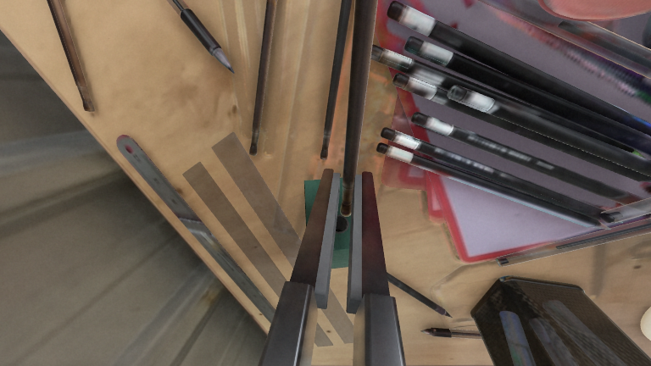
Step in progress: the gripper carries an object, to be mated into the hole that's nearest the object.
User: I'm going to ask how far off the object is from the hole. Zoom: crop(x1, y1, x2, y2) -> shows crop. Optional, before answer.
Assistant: crop(320, 160, 420, 260)
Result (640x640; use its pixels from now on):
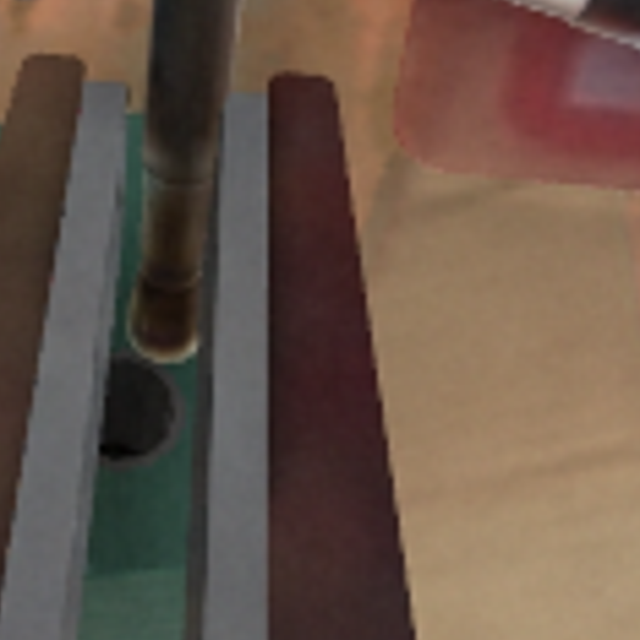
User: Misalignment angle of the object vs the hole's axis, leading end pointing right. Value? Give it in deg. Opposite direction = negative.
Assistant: 2
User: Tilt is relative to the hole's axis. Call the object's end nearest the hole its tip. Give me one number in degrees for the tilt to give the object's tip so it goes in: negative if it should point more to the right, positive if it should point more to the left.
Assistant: +2°
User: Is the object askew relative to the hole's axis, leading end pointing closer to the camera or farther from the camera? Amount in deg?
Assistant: Closer, 11°
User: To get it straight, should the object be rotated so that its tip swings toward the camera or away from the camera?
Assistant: Away from the camera
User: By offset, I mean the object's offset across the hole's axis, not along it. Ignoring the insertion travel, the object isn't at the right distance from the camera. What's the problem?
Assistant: It's too far from the camera.
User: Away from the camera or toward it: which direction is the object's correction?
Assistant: Toward the camera.
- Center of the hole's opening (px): [120, 408]
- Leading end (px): [164, 334]
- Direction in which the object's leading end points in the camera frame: [0.01, 0.76, 0.65]
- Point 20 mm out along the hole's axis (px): [135, 287]
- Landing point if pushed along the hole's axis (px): [154, 389]
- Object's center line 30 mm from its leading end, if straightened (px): [205, 95]
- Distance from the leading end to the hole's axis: 3.6 mm
